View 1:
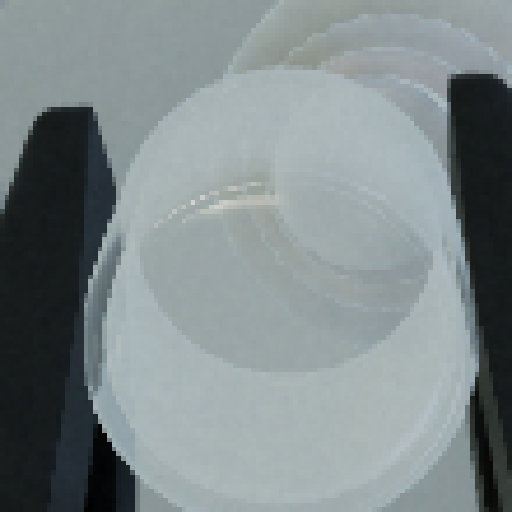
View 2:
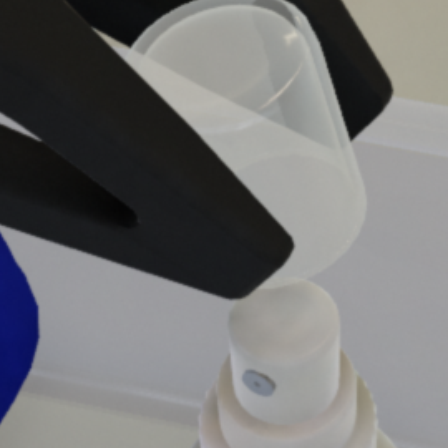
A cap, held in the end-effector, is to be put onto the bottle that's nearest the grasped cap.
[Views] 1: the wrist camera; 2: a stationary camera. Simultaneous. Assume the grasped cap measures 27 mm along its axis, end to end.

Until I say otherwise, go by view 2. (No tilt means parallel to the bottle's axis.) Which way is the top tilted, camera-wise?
Away from the camera.
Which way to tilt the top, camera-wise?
Toward the camera.
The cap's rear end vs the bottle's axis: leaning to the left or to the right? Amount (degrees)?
left, 12°
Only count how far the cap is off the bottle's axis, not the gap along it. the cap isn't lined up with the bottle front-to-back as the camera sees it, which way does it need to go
forward, toward the camera
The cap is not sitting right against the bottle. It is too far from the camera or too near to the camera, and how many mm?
Too far from the camera, by 5 mm.
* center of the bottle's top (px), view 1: [368, 174]
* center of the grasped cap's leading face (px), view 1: [286, 230]
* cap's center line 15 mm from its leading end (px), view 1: [283, 294]
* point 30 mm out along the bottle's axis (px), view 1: [325, 194]
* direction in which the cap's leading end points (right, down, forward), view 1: [0.07, -0.01, 1.00]
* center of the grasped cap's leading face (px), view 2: [277, 218]
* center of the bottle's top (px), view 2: [283, 316]
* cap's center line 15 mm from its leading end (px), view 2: [244, 131]
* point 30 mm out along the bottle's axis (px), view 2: [275, 150]
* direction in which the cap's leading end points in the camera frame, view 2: [0.18, 0.64, 0.74]
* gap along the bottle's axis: 12 mm
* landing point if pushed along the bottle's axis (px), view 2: [280, 282]
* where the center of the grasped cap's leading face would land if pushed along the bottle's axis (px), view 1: [307, 219]
